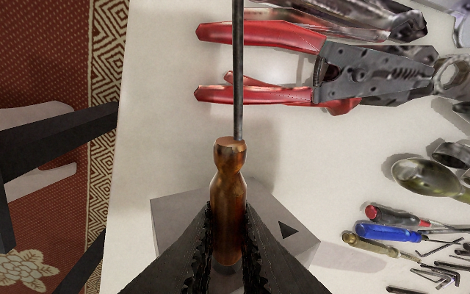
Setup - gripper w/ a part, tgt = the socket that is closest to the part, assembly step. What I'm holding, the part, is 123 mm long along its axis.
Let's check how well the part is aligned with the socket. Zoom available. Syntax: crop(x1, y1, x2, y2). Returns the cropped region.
crop(150, 124, 320, 294)
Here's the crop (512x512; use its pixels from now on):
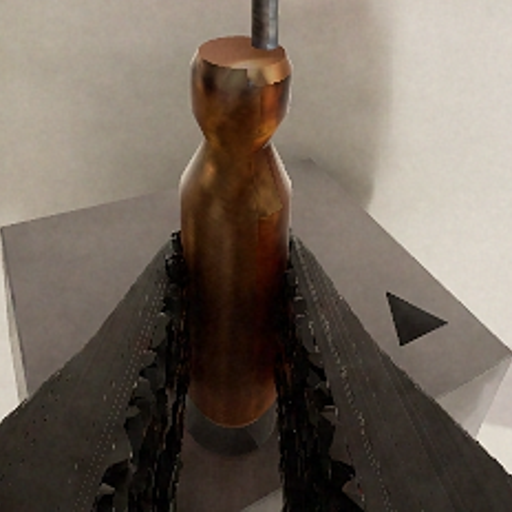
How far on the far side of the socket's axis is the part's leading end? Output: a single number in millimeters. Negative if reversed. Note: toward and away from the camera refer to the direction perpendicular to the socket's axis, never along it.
-0.3
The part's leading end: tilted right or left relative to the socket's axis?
right
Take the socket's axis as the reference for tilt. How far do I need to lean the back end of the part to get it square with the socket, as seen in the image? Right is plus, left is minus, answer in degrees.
5.3°
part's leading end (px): (232, 388)
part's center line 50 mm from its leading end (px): (237, 157)
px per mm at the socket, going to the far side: 5.2
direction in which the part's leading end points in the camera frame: [-0.03, 0.92, 0.40]
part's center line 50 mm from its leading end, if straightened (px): (269, 160)
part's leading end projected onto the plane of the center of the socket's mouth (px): (229, 404)
